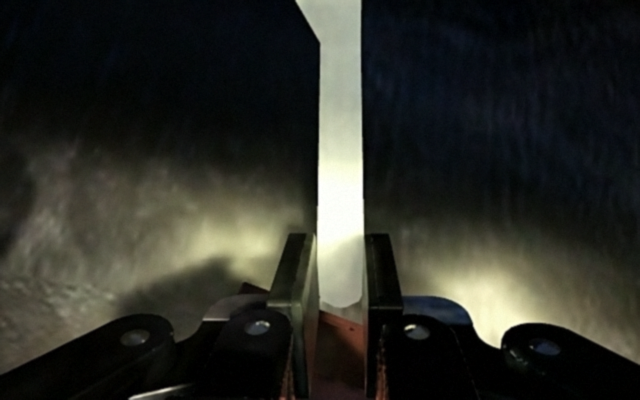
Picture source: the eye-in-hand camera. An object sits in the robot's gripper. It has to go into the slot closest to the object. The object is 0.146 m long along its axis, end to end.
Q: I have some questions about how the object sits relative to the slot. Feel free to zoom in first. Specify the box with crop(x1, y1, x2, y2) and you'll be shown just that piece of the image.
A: crop(210, 110, 460, 360)
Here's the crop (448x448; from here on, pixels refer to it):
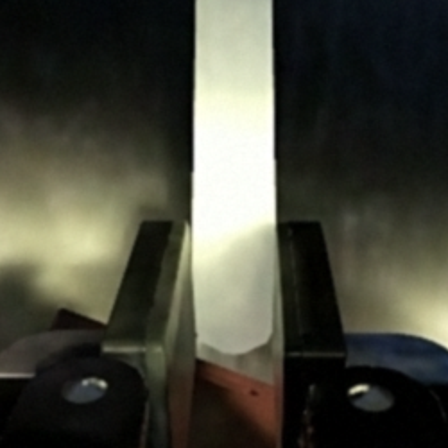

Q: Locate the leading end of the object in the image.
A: (235, 351)

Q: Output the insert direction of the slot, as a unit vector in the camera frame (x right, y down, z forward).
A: [-0.37, 0.89, 0.28]

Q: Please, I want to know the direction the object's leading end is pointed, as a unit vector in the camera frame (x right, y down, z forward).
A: [0.04, 0.94, 0.33]

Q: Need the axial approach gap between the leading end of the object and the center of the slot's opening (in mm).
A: 6

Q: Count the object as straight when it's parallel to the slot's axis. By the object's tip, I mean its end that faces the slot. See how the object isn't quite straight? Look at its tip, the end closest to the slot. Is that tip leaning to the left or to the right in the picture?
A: Right

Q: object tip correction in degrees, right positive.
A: -22.5

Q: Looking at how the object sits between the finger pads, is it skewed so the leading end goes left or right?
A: Right

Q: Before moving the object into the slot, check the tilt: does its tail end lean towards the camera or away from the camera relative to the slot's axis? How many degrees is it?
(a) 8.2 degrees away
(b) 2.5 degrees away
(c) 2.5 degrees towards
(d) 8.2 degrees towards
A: d

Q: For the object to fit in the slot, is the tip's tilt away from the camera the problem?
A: Yes

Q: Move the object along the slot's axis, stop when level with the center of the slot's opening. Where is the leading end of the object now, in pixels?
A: (221, 382)
